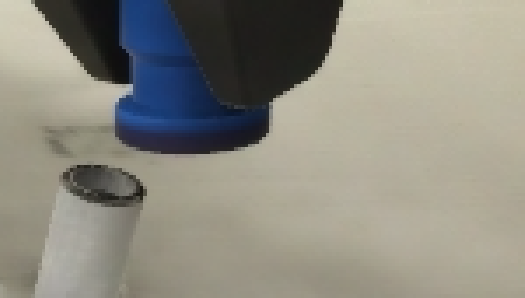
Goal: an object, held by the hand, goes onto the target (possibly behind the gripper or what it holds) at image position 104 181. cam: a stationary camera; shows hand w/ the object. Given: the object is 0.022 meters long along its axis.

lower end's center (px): [191, 135]
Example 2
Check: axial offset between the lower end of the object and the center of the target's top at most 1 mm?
no
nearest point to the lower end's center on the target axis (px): [120, 116]
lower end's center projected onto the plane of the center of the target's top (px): [173, 201]
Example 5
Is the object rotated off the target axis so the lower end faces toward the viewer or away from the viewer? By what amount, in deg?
toward, 6°
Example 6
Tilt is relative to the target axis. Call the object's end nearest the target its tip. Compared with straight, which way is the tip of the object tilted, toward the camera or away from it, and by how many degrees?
Toward the camera, 6°
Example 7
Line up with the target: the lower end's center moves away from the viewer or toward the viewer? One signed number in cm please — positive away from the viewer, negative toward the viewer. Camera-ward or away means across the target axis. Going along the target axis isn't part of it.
0.1
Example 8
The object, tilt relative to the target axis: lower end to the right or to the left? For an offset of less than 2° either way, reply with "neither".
right
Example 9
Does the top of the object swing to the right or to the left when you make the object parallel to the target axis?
right
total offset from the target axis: 0.7 cm
